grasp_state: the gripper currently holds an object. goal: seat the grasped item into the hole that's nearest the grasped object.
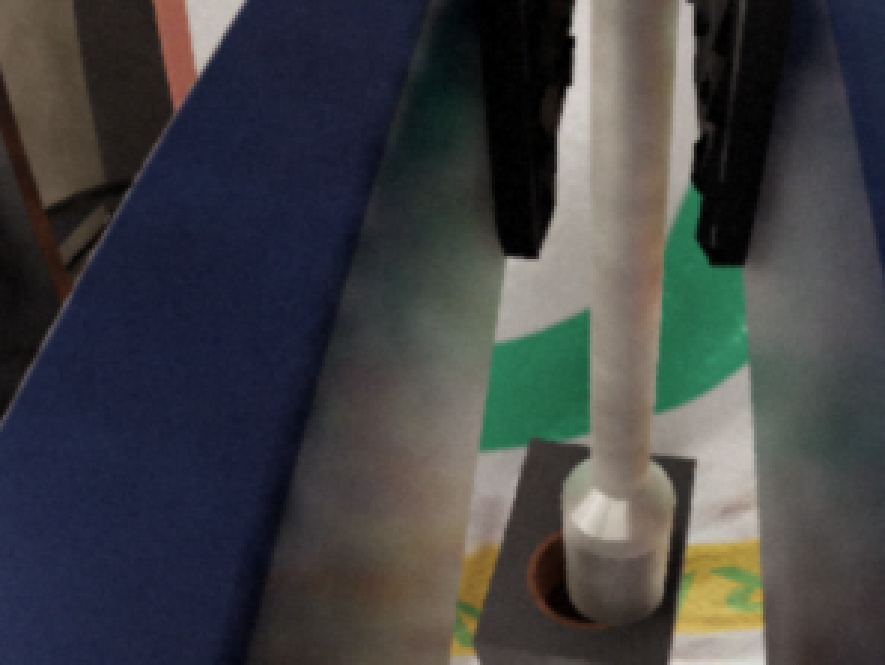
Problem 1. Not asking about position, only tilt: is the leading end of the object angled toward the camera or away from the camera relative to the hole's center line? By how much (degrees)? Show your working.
If it were straight, the object would be seen about 24° from end-on
It's seen about 23° from end-on
Its rear end leans 24 - 23 = 1° toward the camera, so its leading end points away from the camera
So: away, 1°

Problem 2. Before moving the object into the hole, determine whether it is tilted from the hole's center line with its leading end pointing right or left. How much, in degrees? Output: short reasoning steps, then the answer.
Leading end at (615,586)
50 mm back along its center line: (620,454)
If it were straight, that would be at (612,449)
The difference has a component of 7.3 px right
At about 7.28 px/mm, that's 7.3 / 7.28 = 1.0 mm
Its rear end leans asin(1.0 / 50) = 1° that way, so its leading end points left
So: left, 1°

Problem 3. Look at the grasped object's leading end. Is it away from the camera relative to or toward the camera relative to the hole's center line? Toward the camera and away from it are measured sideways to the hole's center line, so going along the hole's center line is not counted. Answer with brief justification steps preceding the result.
Leading end at (615,586), hole at (591,575)
Gap along the axis ≈ 1.3 mm
Pushed straight in, it lands at (615,589)
Its miss has a component of 14.7 px toward the camera
Scale that way ≈ 4.67 px/mm
Offset = 14.7 / 4.67 = 3.1 mm
So: toward
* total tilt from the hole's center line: 2°
